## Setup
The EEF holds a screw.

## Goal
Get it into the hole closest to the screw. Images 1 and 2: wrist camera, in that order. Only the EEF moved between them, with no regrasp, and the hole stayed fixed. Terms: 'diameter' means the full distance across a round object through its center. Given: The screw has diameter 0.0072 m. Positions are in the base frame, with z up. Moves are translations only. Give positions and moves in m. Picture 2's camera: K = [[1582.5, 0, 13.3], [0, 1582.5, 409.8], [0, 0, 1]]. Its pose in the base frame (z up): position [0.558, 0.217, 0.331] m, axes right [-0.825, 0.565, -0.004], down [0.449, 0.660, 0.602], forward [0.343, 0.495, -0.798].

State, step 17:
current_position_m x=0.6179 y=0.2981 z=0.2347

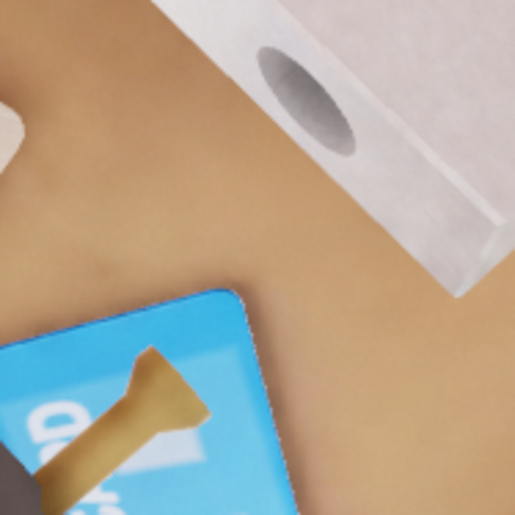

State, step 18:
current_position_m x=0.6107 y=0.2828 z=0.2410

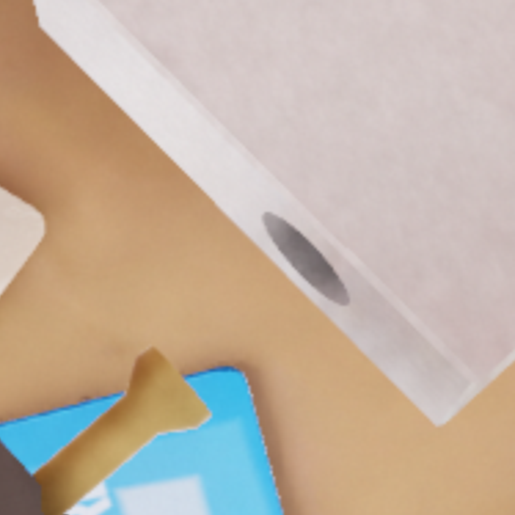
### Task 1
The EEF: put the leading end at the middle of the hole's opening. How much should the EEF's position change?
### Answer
x=-0.0114 y=0.0015 z=-0.0093

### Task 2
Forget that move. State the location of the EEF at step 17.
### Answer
x=0.6179 y=0.2981 z=0.2347
